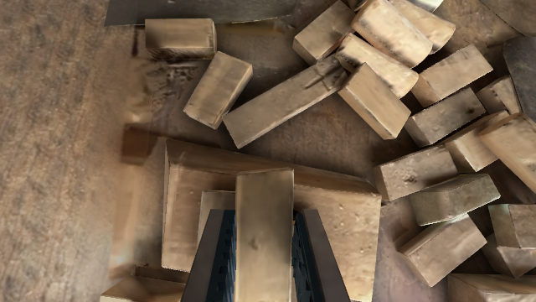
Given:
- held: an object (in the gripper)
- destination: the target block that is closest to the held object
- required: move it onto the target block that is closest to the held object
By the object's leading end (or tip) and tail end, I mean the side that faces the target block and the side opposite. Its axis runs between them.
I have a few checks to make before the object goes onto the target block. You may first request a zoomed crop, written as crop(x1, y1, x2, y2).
crop(160, 62, 400, 302)
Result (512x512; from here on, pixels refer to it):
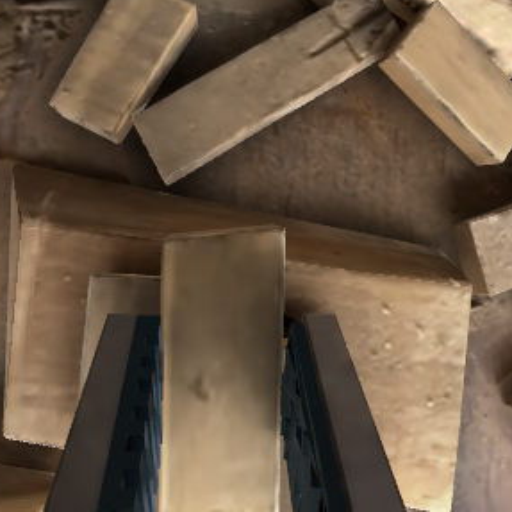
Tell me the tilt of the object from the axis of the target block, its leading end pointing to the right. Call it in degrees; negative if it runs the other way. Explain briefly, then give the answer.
Leading end at (219, 350)
10 mm back along its center line: (220, 369)
If it were straight, that would be at (219, 360)
The difference has a component of 0.9 px to the right
At about 5.34 px/mm, that's 0.9 / 5.34 = 0.2 mm
Its tail end leans asin(0.2 / 10) = 1° that way, so its leading end points to the left
=> -1
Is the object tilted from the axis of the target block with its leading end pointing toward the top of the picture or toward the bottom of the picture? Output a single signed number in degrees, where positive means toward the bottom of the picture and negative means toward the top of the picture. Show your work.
Leading end at (219, 350)
10 mm back along its center line: (220, 369)
If it were straight, that would be at (219, 360)
The difference has a component of 8.7 px toward the bottom of the picture
At about 5.66 px/mm, that's 8.7 / 5.66 = 1.5 mm
Its tail end leans asin(1.5 / 10) = 9° that way, so its leading end points toward the top of the picture
=> -9
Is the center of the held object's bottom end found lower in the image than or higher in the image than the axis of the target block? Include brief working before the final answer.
Leading end at (219, 350), target block at (133, 377)
Gap along the axis ≈ 6.0 mm
Pushed straight on, it lands at (219, 344)
Its miss has a component of 32.0 px toward the top of the picture
Scale that way ≈ 4.75 px/mm
Offset = 32.0 / 4.75 = 6.7 mm
=> higher
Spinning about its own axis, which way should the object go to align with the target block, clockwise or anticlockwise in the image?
It should go clockwise.
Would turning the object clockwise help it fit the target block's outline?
Yes.
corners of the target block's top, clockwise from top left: (87, 272), (196, 277), (183, 491), (66, 486)
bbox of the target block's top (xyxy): [66, 272, 196, 491]
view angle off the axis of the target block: 17°
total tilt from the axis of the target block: 9°
